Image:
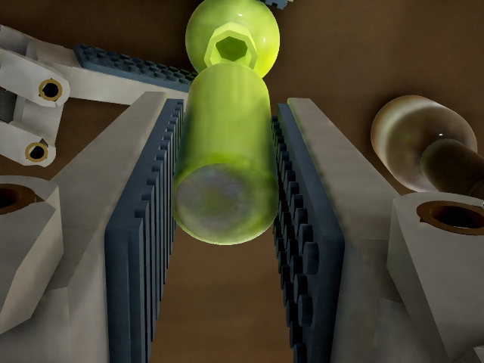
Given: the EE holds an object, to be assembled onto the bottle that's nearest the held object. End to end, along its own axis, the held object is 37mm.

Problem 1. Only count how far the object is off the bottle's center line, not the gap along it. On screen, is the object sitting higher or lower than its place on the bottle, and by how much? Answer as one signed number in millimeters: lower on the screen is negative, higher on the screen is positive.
-6 mm
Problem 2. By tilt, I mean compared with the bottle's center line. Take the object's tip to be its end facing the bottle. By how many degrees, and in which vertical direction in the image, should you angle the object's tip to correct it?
16° down
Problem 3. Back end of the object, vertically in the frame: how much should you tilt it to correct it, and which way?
16°, up
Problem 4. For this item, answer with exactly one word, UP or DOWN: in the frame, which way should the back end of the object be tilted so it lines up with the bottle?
UP
